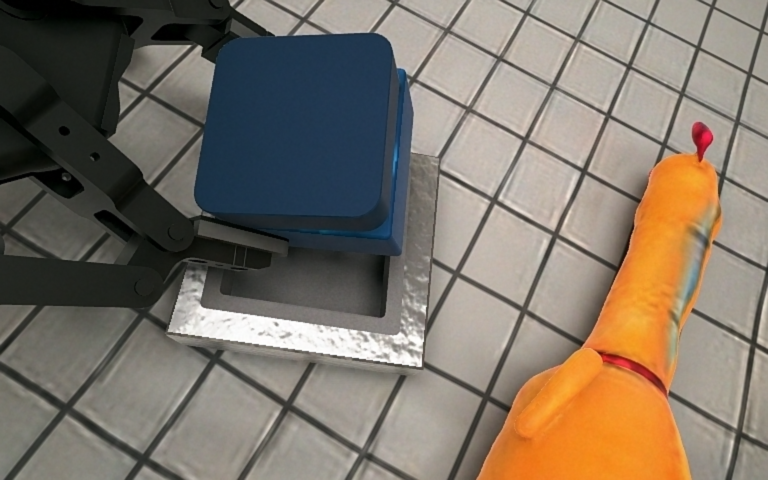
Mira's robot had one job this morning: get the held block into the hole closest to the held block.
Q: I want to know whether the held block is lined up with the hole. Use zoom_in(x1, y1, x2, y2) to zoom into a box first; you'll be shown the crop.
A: zoom_in(160, 30, 520, 390)
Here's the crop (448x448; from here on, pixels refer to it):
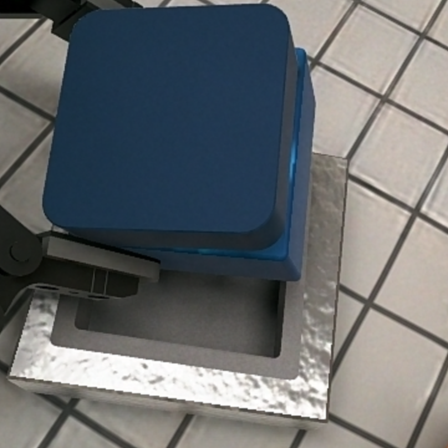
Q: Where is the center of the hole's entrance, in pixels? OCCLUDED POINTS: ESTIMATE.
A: [191, 247]
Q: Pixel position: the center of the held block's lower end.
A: [214, 180]
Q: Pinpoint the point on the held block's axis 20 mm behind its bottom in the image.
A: [197, 156]
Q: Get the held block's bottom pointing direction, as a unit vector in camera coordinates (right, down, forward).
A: [0.16, 0.22, 0.96]
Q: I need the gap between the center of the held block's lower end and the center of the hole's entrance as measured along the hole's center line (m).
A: 0.0155
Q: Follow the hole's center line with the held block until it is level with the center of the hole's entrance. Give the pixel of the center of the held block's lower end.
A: [213, 200]
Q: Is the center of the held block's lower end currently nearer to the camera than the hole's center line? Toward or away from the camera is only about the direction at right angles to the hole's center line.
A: No
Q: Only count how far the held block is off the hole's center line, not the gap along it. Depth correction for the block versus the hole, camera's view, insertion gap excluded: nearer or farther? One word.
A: nearer
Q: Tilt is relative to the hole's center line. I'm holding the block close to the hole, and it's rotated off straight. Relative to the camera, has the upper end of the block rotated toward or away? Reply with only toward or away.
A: toward
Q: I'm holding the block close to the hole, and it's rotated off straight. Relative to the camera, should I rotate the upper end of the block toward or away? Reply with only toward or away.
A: away
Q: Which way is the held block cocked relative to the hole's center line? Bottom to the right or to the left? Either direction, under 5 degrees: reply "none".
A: Right
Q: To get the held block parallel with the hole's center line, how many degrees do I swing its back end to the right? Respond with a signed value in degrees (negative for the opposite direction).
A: 16.9
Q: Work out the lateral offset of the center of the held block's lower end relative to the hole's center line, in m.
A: 0.0203
